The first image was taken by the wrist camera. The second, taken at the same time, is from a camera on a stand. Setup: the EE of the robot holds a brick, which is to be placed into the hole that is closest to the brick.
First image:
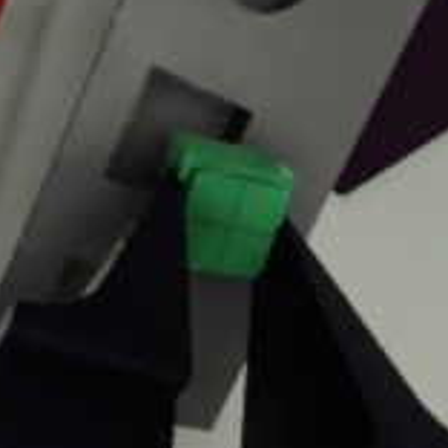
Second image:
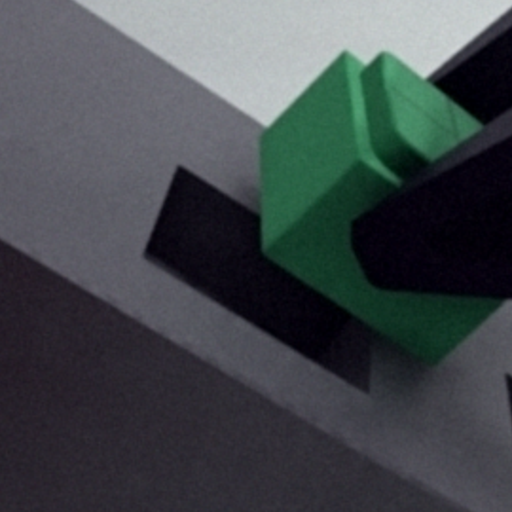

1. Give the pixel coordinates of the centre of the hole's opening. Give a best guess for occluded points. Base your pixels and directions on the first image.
[180, 143]
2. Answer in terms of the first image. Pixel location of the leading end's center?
[210, 193]
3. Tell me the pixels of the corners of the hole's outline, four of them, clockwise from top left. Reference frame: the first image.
[151, 63], [253, 113], [205, 215], [102, 176]
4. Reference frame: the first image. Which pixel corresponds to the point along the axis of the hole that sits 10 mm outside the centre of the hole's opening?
[190, 152]
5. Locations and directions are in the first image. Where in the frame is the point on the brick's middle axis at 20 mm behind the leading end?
[225, 221]
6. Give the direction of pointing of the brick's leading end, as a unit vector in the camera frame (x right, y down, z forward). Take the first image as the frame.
[-0.25, -0.40, 0.88]
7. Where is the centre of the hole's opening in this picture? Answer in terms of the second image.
[268, 273]
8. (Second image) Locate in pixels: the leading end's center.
[344, 249]
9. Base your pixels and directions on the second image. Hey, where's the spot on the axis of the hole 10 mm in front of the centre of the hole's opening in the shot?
[310, 218]
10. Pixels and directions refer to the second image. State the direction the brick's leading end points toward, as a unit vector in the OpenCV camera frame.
[-0.70, 0.64, 0.30]
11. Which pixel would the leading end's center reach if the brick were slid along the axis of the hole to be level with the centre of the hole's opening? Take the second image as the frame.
[329, 269]
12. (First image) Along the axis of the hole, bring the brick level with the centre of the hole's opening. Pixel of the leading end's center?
[206, 189]
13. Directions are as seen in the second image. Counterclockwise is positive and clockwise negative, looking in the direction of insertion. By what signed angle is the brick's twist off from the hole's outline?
+11°
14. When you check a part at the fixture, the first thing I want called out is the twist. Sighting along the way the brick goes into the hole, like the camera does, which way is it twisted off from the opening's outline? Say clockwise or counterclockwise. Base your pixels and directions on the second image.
counterclockwise
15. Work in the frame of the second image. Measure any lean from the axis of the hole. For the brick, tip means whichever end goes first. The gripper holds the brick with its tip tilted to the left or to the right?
The tip is tilted to the left.
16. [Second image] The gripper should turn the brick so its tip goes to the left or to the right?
So the tip goes to the right.
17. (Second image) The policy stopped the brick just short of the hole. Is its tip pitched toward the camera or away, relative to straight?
Its tip is pitched away from the camera.
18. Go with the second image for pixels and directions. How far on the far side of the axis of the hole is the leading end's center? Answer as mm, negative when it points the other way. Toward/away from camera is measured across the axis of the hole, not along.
15.2
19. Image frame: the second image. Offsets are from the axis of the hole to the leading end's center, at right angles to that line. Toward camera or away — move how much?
15.2 mm toward the camera.
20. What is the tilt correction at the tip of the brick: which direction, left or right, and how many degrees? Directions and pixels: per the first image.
Left, 8°
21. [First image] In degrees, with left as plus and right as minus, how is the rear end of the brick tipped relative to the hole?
+8°
